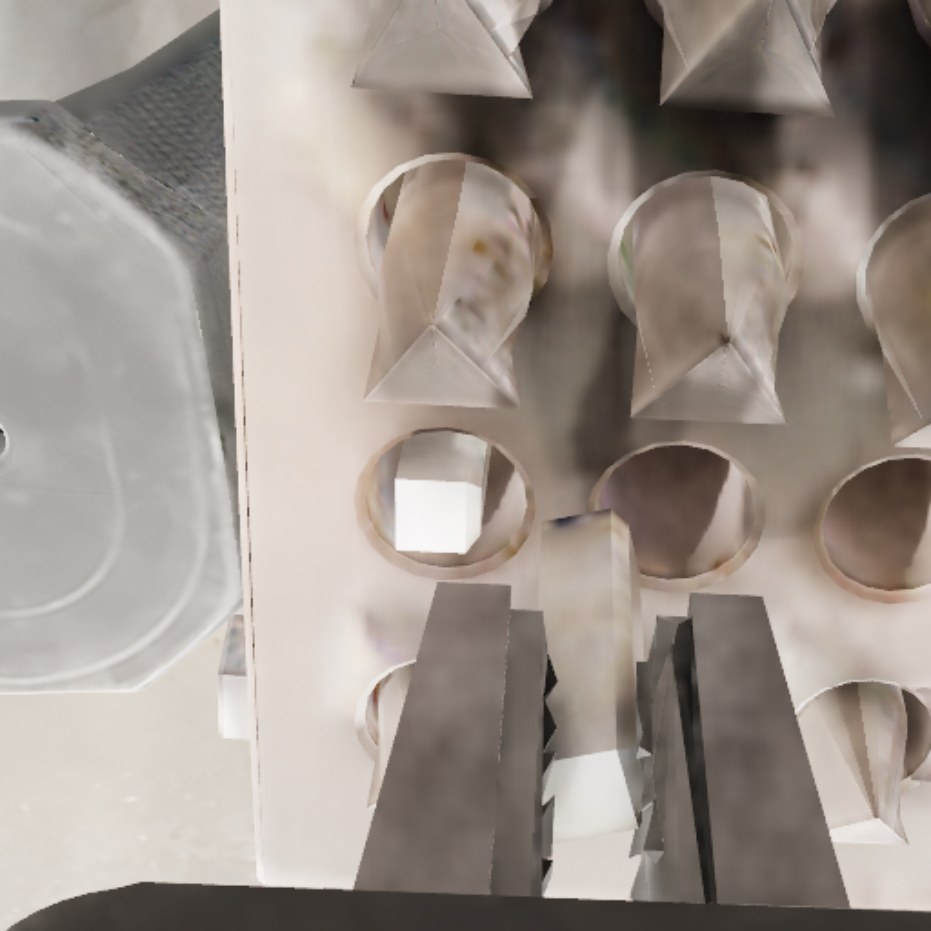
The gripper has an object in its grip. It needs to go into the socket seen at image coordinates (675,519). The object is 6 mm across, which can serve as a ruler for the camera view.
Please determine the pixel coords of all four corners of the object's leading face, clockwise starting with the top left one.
(541, 521), (624, 505), (642, 575), (561, 590)

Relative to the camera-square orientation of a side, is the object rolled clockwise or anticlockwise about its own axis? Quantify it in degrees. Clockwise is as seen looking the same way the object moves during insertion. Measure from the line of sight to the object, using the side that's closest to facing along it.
12° anticlockwise

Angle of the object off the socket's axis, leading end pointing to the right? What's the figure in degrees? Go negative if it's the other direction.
-1

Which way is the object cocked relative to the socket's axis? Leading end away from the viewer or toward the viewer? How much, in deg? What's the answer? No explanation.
1° away

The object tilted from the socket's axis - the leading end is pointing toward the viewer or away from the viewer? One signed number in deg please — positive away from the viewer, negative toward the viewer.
1

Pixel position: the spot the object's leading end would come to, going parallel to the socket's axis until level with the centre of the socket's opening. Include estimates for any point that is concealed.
(592, 519)

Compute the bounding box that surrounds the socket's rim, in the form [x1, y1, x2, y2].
[595, 448, 756, 585]

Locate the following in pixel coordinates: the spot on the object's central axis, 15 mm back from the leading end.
(592, 674)

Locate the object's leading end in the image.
(592, 548)

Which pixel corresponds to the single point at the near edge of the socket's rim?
(674, 448)

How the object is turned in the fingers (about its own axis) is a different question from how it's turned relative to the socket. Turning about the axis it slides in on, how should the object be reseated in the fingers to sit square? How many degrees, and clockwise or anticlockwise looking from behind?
16 degrees clockwise

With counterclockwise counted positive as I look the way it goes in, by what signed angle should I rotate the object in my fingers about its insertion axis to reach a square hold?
-16°

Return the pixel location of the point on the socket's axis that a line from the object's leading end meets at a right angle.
(677, 548)
